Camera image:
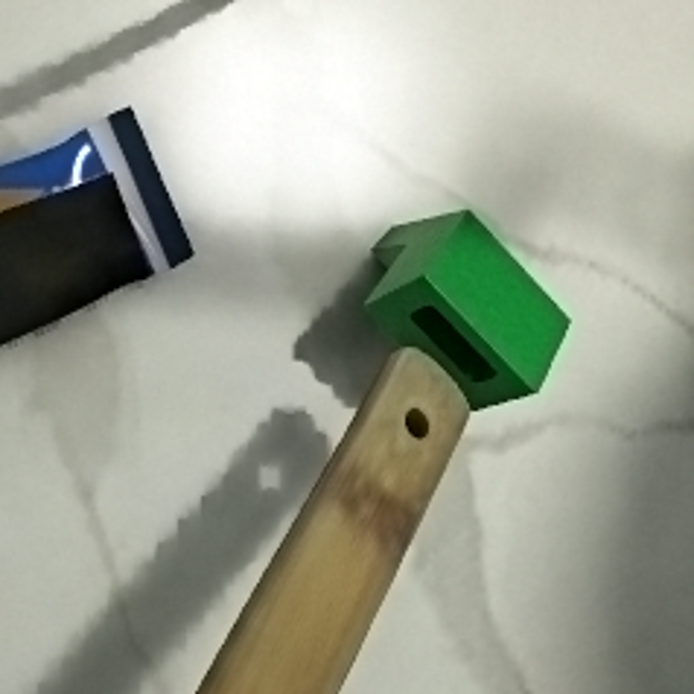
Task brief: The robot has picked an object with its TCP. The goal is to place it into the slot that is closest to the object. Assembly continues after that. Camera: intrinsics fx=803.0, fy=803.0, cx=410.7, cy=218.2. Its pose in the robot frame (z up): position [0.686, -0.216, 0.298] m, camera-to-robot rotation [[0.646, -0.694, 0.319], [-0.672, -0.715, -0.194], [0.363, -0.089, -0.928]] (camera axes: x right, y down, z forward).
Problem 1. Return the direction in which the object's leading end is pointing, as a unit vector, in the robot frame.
[0.86, -0.01, -0.50]
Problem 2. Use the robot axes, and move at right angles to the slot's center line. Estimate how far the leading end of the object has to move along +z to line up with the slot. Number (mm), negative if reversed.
-0.2
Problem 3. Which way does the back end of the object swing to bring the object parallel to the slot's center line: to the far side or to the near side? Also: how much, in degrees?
far side, 6.3°
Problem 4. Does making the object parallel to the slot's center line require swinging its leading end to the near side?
yes
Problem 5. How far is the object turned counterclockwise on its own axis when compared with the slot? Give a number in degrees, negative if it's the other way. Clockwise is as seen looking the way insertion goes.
1.7
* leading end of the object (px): [434, 372]
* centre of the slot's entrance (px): [453, 345]
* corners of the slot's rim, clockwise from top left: [406, 314], [431, 303], [500, 375], [474, 384]
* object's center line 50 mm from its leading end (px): [348, 535]
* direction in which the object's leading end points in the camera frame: [0.38, -0.55, 0.74]
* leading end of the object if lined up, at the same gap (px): [436, 374]
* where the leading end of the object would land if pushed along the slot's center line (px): [451, 342]
